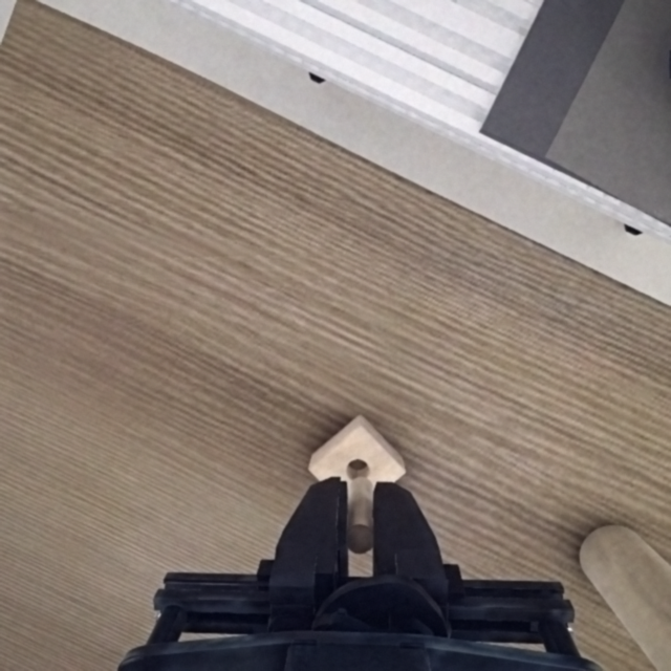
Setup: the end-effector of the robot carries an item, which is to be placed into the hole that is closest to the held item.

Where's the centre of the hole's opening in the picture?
[357, 471]

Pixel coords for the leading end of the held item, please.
[361, 488]

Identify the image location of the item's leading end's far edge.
[361, 499]

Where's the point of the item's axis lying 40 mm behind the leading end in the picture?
[360, 530]

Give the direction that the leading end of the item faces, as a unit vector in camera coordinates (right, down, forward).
[0.06, -0.03, 1.00]

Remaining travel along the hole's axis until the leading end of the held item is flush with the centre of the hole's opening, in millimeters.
25.1 mm

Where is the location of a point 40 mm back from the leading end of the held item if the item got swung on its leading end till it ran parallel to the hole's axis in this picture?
[361, 541]

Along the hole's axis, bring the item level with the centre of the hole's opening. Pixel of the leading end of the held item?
[361, 464]

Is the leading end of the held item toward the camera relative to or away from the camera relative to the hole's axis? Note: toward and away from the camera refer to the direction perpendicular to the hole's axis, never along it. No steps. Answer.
Toward

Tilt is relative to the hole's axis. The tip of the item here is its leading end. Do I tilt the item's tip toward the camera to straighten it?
Yes.

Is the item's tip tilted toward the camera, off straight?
No.
